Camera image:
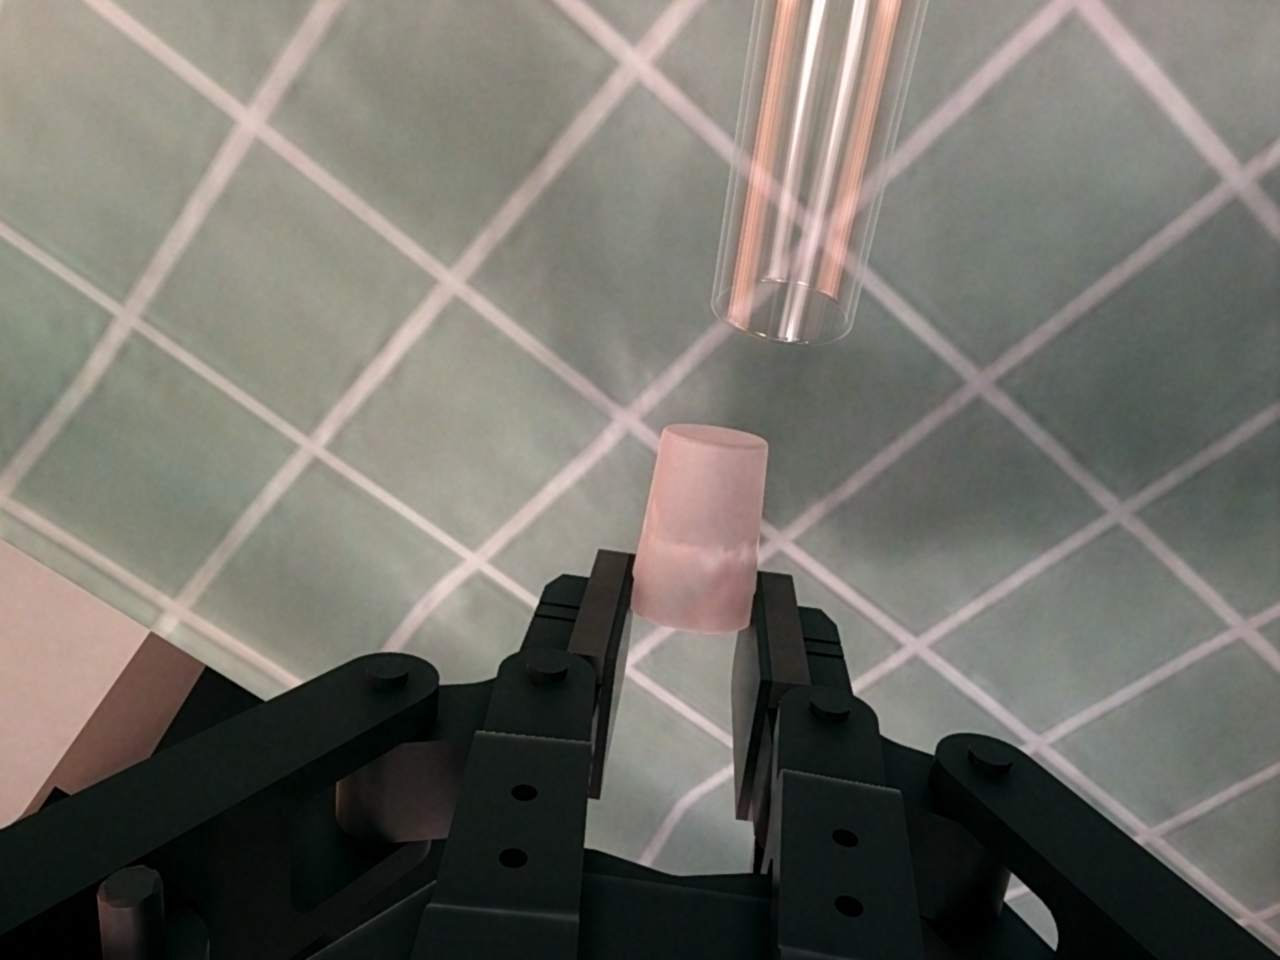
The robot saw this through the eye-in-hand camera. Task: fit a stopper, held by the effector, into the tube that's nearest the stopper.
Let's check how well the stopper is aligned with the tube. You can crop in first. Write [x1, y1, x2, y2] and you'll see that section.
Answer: [460, 210, 980, 730]
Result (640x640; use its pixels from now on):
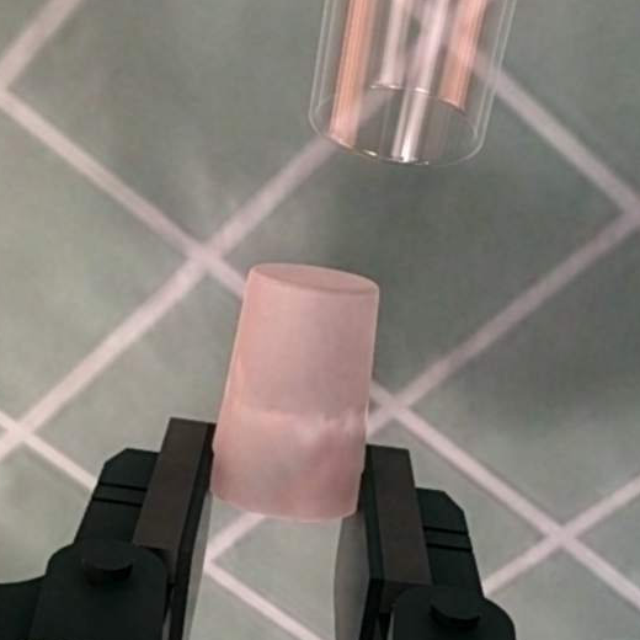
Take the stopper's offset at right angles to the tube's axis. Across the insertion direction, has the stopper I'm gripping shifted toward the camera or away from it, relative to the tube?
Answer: It has shifted toward the camera.
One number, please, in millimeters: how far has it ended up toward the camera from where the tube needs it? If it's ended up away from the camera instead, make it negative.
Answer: +3 mm
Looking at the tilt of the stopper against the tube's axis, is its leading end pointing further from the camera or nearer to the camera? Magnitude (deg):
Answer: further, 23 degrees
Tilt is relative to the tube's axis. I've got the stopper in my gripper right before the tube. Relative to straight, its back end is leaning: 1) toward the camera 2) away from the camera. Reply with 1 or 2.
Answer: 1
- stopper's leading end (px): (315, 275)
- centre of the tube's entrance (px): (395, 126)
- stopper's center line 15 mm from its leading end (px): (297, 394)
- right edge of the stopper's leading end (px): (380, 285)
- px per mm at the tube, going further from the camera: 3.8
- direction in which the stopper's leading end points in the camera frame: [0.13, -0.97, -0.21]
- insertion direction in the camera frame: [0.09, -0.81, -0.58]
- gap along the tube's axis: 20 mm
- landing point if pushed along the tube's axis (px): (339, 127)
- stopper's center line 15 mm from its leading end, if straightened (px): (299, 373)
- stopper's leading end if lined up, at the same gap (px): (367, 273)
